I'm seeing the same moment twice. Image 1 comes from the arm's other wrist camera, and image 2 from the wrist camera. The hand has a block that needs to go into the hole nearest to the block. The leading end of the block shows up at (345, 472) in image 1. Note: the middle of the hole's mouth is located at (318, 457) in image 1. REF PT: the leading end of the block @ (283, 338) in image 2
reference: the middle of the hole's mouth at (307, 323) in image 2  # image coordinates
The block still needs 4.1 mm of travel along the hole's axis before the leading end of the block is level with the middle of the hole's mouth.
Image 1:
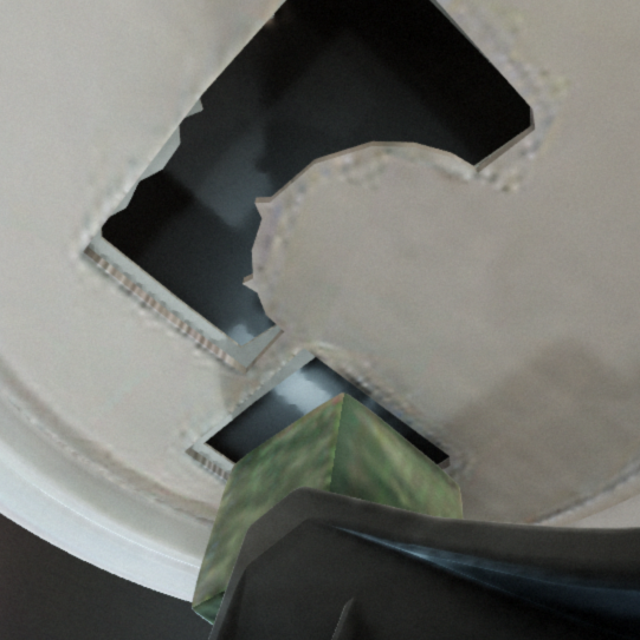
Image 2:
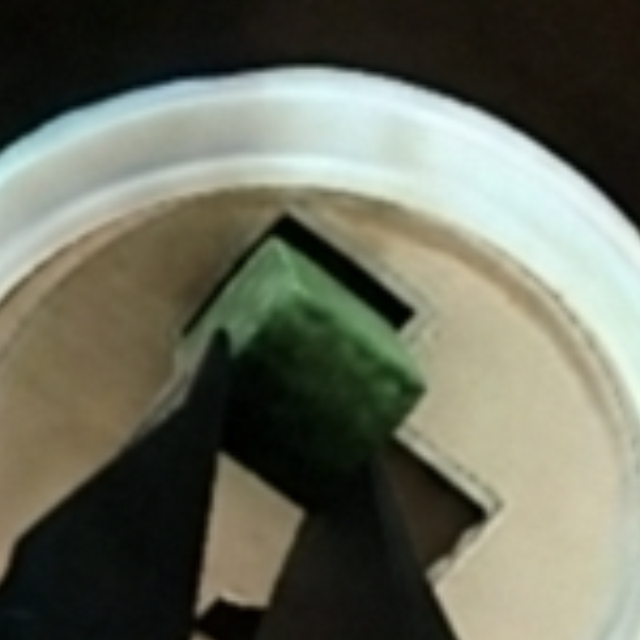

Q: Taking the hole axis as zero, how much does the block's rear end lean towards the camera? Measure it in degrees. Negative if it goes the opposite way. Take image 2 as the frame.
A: 1

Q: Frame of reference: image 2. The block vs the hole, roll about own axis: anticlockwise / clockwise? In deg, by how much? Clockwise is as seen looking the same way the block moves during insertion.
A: 2 degrees clockwise

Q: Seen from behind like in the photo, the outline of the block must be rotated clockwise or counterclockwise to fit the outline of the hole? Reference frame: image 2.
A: counterclockwise

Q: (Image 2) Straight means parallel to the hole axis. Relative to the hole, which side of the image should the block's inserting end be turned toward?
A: Right
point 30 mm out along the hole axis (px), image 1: (306, 605)
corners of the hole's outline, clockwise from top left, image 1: (181, 454), (305, 347), (457, 461), (328, 545)
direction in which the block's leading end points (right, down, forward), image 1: [0.12, -0.60, 0.79]
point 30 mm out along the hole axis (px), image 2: (322, 396)
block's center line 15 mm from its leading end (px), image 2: (294, 370)
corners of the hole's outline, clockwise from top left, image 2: (287, 197), (439, 309), (327, 443), (175, 337)
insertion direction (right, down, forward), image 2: [-0.02, -0.18, 0.98]
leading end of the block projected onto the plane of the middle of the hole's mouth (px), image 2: (281, 329)
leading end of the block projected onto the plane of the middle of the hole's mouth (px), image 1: (345, 456)

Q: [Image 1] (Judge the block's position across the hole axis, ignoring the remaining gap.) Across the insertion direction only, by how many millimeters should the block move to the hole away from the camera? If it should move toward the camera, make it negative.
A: +0.9 mm

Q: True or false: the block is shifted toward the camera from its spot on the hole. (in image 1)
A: True
